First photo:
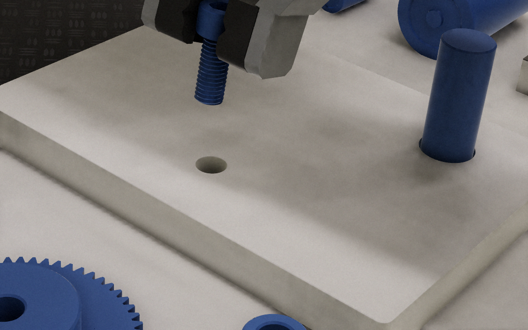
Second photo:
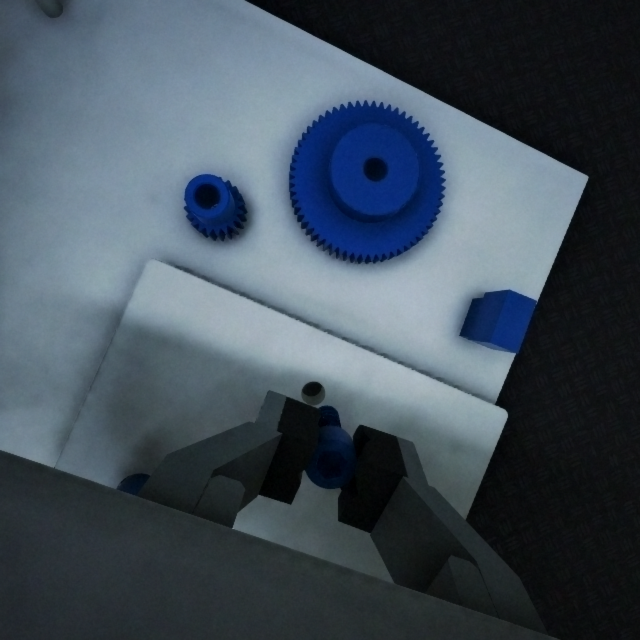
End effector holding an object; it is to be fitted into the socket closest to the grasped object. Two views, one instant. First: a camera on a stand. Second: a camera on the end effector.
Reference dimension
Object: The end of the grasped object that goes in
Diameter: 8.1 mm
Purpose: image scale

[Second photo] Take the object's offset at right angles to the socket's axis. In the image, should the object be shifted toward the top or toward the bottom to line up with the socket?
Toward the top
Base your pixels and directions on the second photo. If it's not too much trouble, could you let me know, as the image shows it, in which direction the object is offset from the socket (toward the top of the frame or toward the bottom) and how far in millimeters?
Toward the bottom of the frame, 3.1 mm
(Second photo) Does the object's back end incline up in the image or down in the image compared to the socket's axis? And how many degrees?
Down, 6°
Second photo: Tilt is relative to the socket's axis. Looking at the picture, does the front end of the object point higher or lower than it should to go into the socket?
higher
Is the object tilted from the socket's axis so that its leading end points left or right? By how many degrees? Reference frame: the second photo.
Right, 4°
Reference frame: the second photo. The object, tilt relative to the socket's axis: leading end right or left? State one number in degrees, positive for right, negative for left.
4
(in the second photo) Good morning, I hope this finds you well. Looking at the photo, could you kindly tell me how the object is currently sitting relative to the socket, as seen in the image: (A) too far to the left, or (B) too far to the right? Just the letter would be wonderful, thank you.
B
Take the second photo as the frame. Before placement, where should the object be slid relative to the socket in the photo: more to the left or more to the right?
It should be slid more to the left.
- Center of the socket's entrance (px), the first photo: [211, 164]
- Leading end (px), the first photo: [208, 99]
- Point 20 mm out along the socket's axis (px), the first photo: [215, 103]
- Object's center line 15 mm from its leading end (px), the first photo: [216, 50]
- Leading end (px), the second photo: [326, 416]
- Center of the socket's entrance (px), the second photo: [313, 393]
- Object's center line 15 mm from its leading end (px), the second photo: [328, 439]
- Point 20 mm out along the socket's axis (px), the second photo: [317, 408]
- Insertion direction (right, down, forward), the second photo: [-0.09, -0.01, 1.00]
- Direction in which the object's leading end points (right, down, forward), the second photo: [-0.02, -0.11, 0.99]
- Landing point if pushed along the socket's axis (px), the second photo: [320, 401]
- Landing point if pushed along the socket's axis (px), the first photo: [205, 157]
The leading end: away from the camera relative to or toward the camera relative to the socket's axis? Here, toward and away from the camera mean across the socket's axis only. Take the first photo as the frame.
Away
